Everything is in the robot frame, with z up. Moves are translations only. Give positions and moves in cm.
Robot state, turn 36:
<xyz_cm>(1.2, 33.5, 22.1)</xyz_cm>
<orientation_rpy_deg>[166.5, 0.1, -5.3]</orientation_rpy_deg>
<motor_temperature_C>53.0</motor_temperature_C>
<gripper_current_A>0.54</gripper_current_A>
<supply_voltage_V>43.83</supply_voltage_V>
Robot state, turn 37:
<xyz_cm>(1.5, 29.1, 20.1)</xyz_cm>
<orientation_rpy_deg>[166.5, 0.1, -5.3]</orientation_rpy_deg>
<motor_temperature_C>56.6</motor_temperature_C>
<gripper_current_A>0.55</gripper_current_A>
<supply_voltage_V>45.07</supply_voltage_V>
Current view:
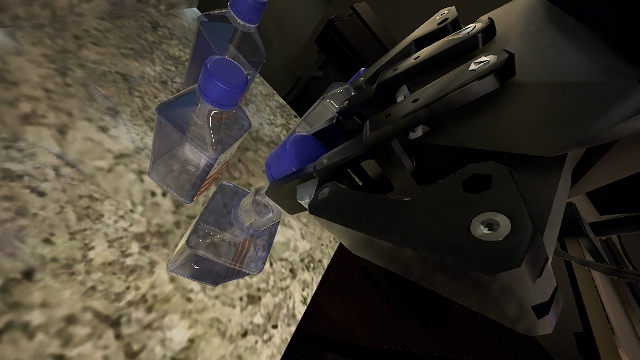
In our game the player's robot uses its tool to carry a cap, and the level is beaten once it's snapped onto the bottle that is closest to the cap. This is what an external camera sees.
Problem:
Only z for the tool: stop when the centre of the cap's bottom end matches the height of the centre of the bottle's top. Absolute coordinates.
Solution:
(1.5, 29.1, 18.2)

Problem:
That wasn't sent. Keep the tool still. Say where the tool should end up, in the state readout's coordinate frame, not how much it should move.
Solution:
(1.5, 29.1, 20.1)

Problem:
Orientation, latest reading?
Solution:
[166.5, 0.1, -5.3]

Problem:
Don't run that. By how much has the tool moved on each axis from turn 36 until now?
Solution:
(0.3, -4.4, -2.0)
